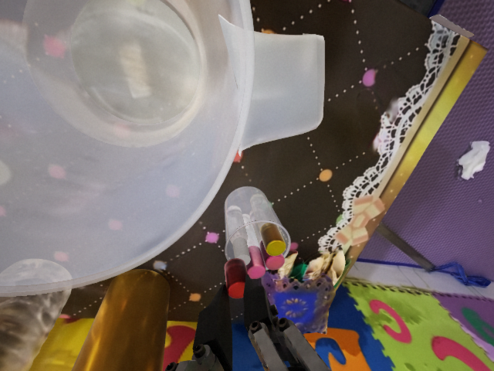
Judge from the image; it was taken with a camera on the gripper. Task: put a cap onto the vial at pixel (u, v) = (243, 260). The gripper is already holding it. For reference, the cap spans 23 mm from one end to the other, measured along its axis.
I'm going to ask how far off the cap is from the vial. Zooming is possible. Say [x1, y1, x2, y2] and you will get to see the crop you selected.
[170, 240, 270, 340]
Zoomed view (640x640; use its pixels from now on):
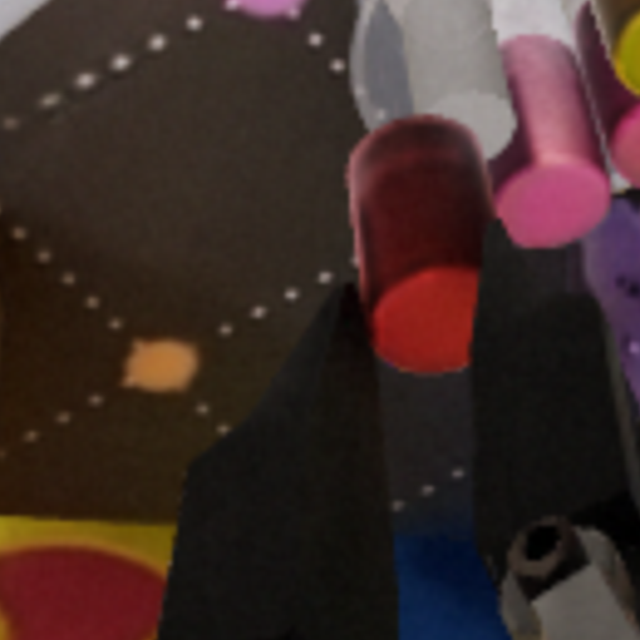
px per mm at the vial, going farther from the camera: 5.8
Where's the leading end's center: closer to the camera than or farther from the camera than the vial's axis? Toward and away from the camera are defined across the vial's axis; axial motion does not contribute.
closer
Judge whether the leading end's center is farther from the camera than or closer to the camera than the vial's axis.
closer
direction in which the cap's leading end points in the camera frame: [-0.17, -0.46, 0.87]
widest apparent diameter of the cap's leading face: 138 px
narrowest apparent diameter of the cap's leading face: 99 px
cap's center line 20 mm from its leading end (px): (439, 301)
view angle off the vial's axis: 45.7°
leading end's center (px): (416, 165)
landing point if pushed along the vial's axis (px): (410, 126)
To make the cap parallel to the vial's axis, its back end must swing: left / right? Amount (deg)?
left, 0.9°
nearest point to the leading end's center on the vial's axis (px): (474, 167)
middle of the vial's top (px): (466, 129)
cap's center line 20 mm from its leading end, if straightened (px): (436, 301)
